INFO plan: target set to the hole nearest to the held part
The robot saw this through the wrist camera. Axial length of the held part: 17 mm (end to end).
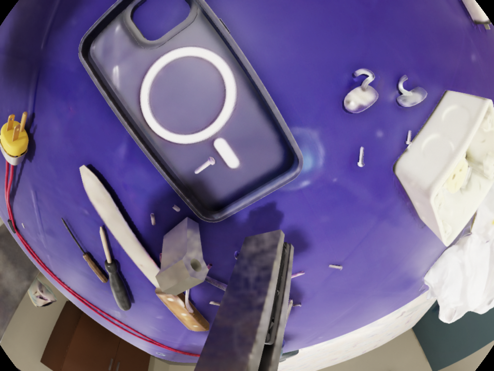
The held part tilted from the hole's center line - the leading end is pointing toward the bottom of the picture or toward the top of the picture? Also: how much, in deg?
Unclear from this view: somewhere between 31° up and 6° down. A closer look or another angle would help.
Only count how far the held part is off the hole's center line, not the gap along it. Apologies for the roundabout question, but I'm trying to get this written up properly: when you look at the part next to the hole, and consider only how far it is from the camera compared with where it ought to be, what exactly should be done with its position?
Move it farther from the camera
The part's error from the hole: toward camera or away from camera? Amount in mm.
Toward camera, 2.5 mm.
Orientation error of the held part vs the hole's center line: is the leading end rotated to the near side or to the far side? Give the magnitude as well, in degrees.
Can't tell exactly from this view: somewhere between 9° to the near side and 28° to the far side. I'd look again from closer, or from another side.
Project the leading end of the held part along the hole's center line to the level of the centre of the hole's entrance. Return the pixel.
(200, 276)
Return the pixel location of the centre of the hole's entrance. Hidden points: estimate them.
(196, 265)
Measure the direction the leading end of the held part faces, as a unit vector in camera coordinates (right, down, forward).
[-0.84, 0.44, 0.31]
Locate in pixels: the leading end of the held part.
(236, 256)
